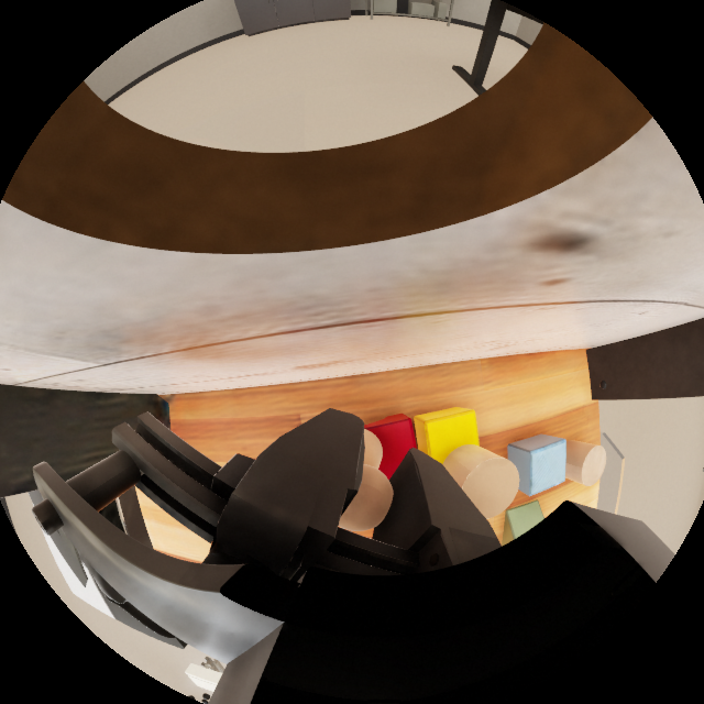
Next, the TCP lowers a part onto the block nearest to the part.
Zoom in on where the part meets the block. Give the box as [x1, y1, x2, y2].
[220, 330, 460, 570]
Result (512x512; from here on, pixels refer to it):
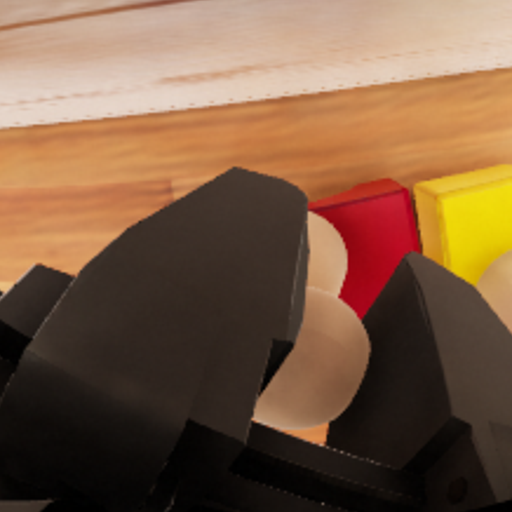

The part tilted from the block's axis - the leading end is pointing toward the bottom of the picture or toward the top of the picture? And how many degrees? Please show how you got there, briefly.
Leading end at [291, 262]
50 mm back along its center line: [294, 356]
If it were straight, that would be at [282, 347]
The difference has a component of 8.9 px toward the bottom of the picture
At about 6.61 px/mm, that's 8.9 / 6.61 = 1.3 mm
Its rear end leans asin(1.3 / 50) = 1° that way, so its leading end points toward the top of the picture
Final answer: 1° up

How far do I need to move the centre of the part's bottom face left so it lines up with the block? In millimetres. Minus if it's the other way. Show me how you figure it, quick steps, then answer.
Leading end at [291, 262], block at [292, 276]
Gap along the axis ≈ 5.4 mm
Pushed straight on, it lands at [292, 256]
Its miss has a component of 0.5 px left
Scale that way ≈ 4.38 px/mm
Offset = 0.5 / 4.38 = 0.1 mm
Final answer: -0.1

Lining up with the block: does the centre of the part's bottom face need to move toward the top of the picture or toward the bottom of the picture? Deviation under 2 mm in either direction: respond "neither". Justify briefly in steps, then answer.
Leading end at [291, 262], block at [292, 276]
Gap along the axis ≈ 5.4 mm
Pushed straight on, it lands at [292, 256]
Its miss has a component of 19.9 px toward the top of the picture
Scale that way ≈ 4.14 px/mm
Offset = 19.9 / 4.14 = 4.8 mm
Final answer: Down

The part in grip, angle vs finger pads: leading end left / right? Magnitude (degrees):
1° right

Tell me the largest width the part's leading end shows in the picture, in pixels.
111

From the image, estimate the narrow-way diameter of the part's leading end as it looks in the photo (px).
104

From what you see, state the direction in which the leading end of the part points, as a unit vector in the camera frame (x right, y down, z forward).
[0.01, 0.12, 0.99]

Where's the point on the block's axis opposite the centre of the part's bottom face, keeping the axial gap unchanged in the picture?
[292, 282]
